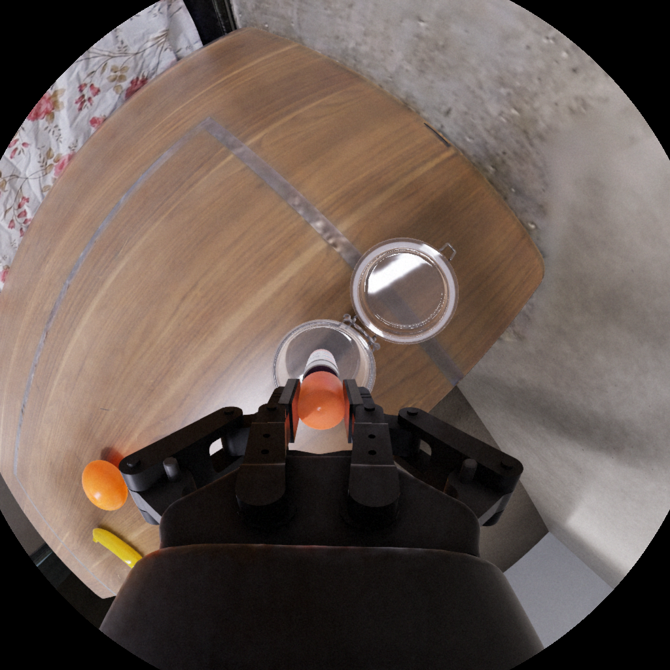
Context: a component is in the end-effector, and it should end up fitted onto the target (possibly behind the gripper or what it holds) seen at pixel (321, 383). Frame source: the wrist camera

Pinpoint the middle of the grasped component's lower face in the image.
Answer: [321, 390]
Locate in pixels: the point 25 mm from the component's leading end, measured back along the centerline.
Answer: [321, 411]
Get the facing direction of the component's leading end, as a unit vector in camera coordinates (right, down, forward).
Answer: [-0.04, -0.26, 0.97]
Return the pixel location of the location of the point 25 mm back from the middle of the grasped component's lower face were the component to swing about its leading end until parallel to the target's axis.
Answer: [321, 402]
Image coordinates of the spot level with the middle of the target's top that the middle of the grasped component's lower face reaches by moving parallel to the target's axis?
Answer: [321, 388]
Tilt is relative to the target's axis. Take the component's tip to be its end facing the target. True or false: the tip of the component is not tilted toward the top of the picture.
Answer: False
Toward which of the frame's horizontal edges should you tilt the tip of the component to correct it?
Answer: Toward the bottom edge
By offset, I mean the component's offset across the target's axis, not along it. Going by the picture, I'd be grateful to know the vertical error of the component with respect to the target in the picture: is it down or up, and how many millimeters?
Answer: Down, 4 mm
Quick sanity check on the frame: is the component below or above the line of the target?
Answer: Below
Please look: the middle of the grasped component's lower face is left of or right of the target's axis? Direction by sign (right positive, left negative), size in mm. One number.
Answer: 0
